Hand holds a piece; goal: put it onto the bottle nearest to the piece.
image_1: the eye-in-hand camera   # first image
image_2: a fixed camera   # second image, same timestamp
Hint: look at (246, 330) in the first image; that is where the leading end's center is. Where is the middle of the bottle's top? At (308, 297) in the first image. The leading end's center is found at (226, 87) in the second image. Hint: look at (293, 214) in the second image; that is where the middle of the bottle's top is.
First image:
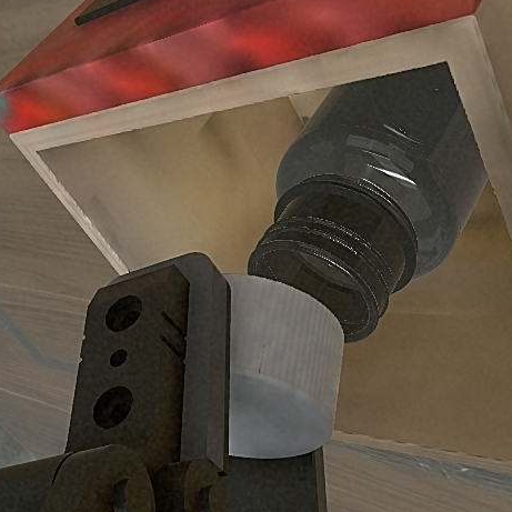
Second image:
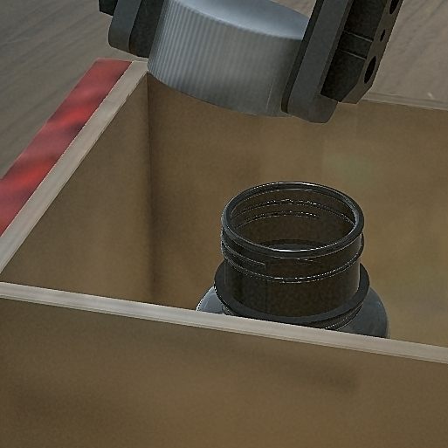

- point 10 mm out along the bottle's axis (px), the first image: (288, 330)
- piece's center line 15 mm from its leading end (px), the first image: (232, 401)
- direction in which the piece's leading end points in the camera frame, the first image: [0.18, -0.86, 0.48]
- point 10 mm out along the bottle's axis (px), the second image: (293, 176)
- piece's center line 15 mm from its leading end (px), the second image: (244, 24)
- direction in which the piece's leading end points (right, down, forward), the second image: [-0.30, 0.90, 0.31]
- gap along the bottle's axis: 25.5 mm
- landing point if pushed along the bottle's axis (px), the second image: (227, 185)
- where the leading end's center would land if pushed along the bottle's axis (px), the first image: (306, 237)
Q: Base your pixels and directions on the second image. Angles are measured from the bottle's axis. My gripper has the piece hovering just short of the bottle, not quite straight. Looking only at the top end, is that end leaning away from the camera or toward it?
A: Away from the camera.
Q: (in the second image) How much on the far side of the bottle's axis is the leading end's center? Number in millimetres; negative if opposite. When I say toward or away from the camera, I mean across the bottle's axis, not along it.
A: +13.1
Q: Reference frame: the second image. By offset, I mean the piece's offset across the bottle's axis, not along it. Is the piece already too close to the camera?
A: No
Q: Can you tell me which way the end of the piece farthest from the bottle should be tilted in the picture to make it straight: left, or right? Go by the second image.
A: Left
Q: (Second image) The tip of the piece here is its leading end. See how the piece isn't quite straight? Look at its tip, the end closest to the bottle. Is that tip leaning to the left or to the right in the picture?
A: Left
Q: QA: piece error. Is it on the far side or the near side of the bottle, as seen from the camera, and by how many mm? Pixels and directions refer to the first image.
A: Near side, 18.7 mm
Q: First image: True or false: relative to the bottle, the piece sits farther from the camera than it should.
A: False
